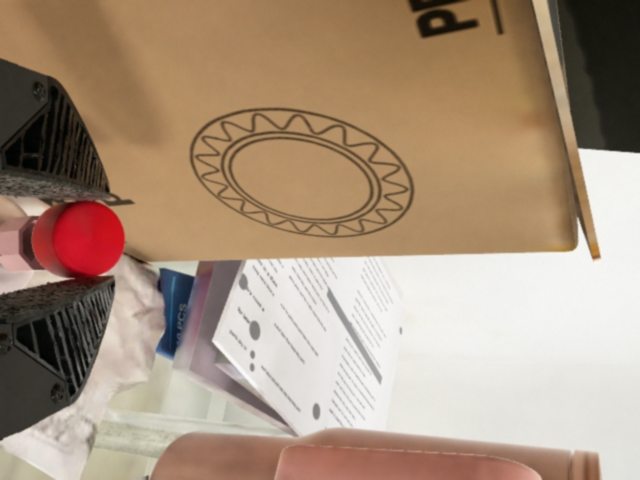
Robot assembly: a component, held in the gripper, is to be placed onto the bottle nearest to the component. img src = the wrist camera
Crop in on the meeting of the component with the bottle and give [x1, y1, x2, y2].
[0, 150, 150, 300]
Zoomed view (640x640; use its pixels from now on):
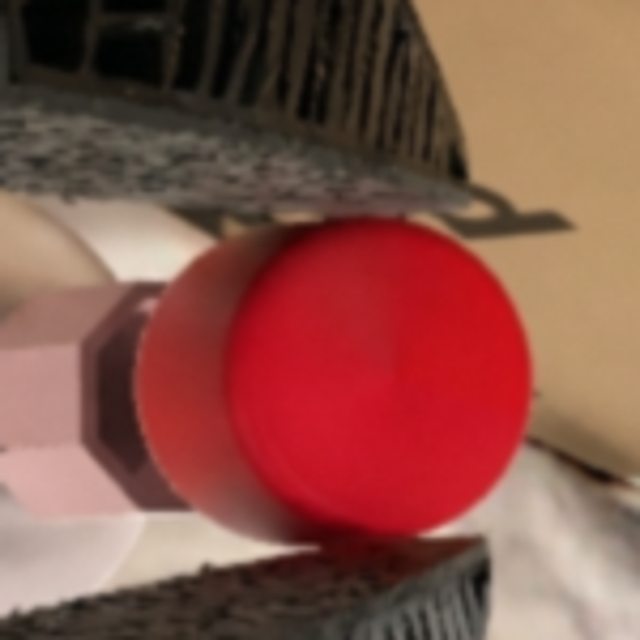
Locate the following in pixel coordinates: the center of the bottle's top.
[182, 395]
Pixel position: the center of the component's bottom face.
[291, 386]
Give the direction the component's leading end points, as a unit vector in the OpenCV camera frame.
[-0.75, 0.04, 0.66]
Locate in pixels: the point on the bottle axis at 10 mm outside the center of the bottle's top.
[276, 388]
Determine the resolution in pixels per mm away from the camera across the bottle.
11.1
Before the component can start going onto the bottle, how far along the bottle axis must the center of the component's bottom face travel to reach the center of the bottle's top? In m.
0.0112 m
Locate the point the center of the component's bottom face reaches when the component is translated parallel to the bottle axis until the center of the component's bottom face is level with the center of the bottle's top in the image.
[186, 394]
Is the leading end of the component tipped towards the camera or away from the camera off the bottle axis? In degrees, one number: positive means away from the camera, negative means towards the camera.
16
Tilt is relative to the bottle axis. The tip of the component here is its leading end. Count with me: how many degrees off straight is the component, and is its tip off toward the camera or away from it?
16 degrees, away from the camera.
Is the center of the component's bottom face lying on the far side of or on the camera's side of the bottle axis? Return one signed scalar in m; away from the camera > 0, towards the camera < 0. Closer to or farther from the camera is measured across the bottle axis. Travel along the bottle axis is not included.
0.0003
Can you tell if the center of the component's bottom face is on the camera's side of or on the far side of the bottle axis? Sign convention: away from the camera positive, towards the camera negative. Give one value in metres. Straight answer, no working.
0.0003
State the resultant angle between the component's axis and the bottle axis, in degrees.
16 deg
